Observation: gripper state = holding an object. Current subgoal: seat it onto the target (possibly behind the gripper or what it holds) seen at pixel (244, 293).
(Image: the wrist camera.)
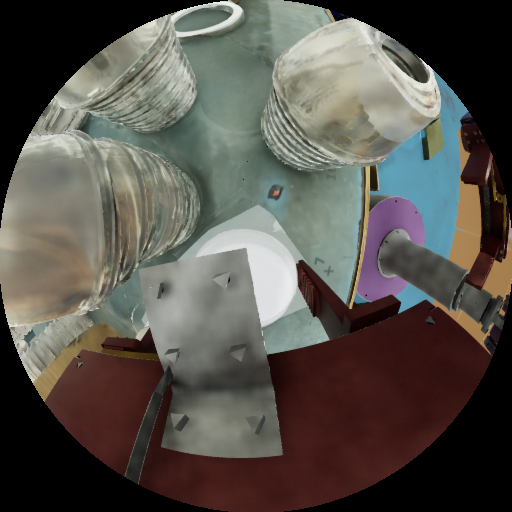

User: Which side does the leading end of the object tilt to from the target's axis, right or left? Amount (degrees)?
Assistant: 1° left
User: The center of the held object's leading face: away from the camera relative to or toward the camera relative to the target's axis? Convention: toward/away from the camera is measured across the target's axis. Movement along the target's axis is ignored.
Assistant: Toward
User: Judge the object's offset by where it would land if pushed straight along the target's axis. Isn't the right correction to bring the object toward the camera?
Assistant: No
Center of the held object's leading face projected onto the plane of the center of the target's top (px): (244, 279)
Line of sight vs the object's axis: 29°
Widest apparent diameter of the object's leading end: 107 px
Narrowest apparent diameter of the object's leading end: 94 px
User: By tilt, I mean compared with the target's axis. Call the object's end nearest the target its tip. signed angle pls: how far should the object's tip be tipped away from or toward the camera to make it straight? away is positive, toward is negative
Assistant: +2°
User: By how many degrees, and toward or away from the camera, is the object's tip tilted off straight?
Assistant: 2 degrees, toward the camera.
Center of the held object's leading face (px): (244, 283)
